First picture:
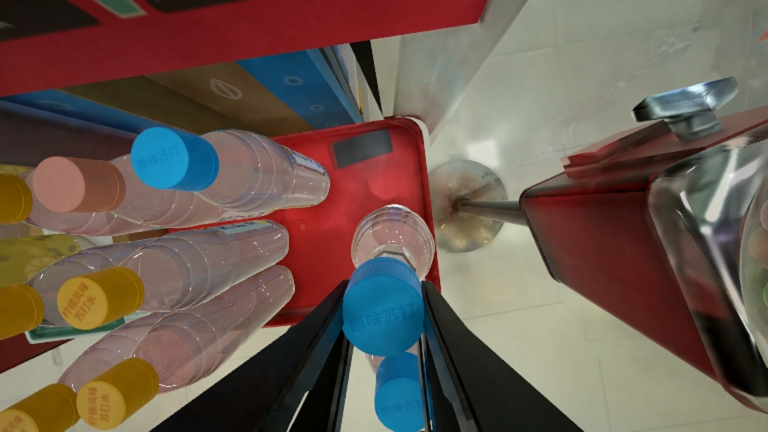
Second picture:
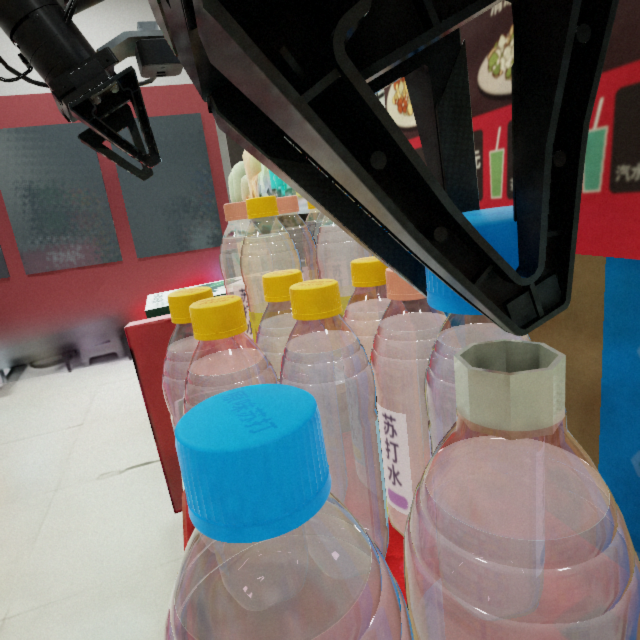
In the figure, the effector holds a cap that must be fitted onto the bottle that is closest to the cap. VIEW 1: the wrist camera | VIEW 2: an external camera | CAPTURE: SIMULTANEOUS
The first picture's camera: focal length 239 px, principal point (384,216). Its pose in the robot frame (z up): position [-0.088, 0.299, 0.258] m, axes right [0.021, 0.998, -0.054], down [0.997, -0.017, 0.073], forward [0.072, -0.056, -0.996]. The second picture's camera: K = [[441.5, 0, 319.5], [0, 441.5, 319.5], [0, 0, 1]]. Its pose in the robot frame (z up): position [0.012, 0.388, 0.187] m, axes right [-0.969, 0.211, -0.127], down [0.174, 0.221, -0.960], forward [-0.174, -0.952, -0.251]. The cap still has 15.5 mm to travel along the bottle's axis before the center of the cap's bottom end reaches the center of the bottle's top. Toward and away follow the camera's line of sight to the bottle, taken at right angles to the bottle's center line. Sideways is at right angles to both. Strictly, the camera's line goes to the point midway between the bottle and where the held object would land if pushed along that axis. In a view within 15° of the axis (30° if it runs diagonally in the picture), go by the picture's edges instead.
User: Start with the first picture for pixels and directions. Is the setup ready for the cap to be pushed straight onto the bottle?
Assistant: No. Swing the cap's tail end 2° to the near side, pivoting on its leading end. Move the cap 1.6 mm right and 2.5 mm to the near side. Then guide it straight on.
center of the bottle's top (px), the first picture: (390,275)
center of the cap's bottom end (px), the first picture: (384,292)
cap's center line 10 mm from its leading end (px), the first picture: (383,304)
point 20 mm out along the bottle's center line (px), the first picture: (388,291)
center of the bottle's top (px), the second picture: (507,355)
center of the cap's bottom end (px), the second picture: (492,295)
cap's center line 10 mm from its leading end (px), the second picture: (490,254)
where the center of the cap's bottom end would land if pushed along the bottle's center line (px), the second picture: (494,354)
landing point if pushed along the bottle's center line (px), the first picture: (386,280)
